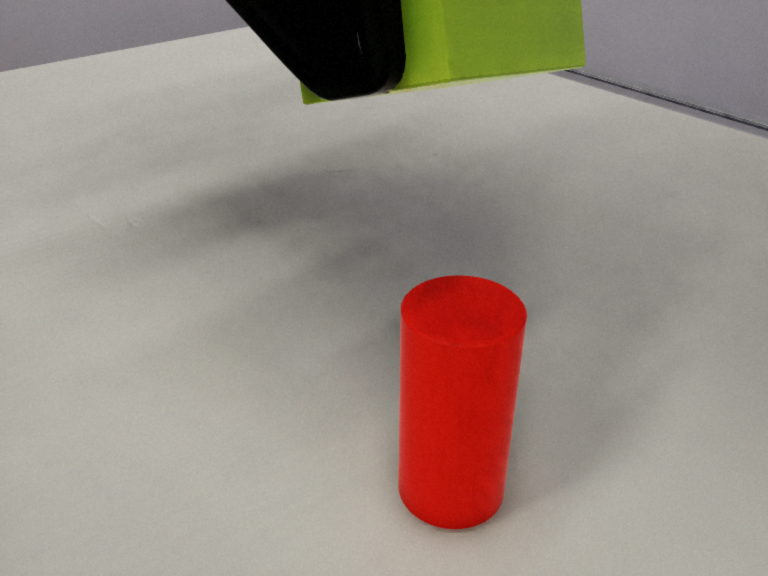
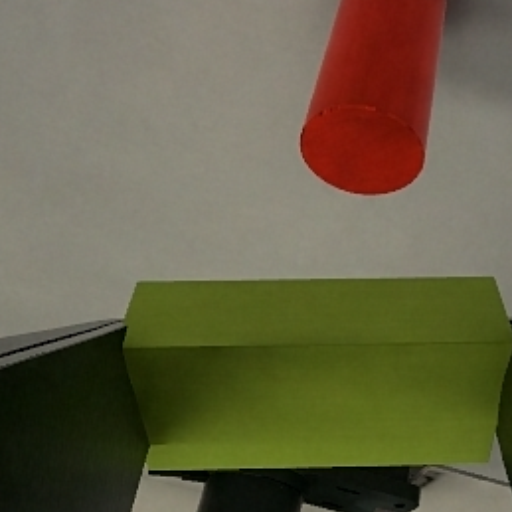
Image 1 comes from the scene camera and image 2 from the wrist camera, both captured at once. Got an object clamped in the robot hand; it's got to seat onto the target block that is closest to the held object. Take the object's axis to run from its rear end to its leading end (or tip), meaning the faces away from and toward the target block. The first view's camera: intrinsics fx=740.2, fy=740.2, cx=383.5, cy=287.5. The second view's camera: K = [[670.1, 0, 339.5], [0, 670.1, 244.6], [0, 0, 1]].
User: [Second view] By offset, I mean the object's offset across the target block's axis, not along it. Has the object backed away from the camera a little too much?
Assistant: No
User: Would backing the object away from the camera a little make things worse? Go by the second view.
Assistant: No
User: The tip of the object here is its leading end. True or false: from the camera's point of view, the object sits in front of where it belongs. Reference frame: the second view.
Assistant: True
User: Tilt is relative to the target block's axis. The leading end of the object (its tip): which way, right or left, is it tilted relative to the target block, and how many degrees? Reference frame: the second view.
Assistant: Left, 9°
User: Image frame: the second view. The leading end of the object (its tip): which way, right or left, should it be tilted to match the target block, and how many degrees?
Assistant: Right, 9°
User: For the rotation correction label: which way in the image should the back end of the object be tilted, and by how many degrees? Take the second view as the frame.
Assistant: Left, 9°
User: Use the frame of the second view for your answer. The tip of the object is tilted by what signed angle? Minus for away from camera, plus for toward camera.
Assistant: -19°
